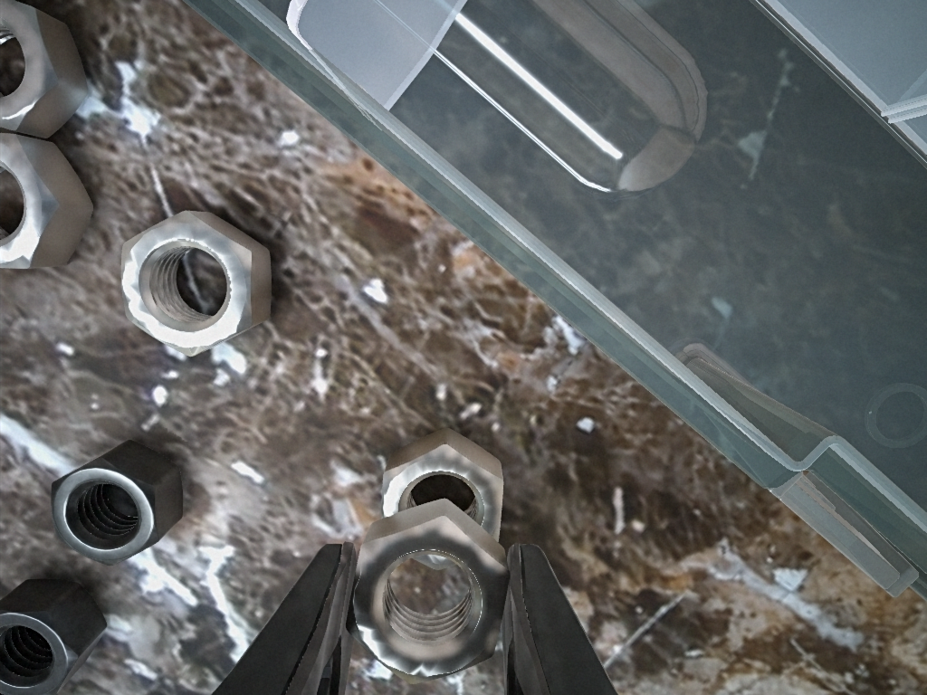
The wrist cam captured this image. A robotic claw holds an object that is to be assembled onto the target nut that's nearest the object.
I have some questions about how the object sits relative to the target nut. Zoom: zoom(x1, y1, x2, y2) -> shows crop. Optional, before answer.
zoom(310, 385, 620, 695)
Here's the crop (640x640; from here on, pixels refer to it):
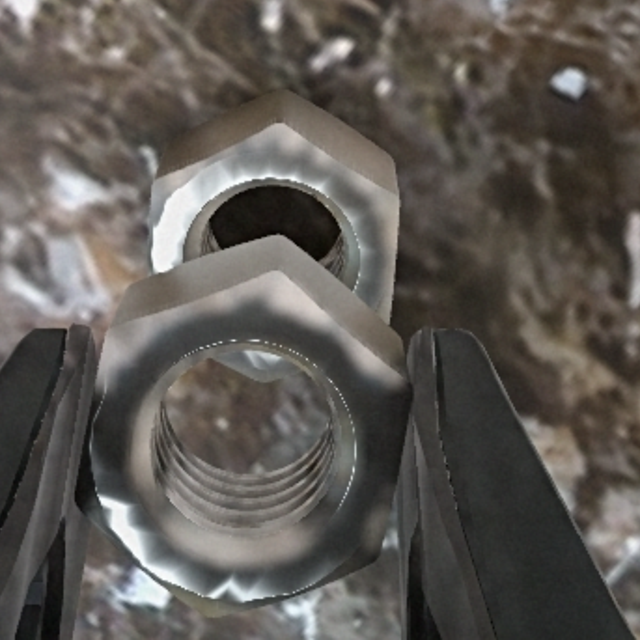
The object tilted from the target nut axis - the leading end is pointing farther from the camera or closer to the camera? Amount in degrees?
10° farther
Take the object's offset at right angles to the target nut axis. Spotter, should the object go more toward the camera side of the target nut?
Yes
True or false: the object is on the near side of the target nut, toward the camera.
False
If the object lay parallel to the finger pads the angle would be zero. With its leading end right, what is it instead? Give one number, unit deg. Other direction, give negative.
0
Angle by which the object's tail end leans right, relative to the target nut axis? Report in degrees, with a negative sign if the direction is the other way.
0
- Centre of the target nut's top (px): (271, 261)
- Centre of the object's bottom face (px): (249, 385)
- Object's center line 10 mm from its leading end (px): (244, 438)
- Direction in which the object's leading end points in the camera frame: [-0.02, -0.02, 1.00]
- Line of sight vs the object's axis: 22°
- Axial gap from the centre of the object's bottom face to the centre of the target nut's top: 14 mm
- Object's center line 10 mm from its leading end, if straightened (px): (241, 459)
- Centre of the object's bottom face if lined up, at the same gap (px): (264, 336)
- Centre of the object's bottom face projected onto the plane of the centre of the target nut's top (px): (258, 305)
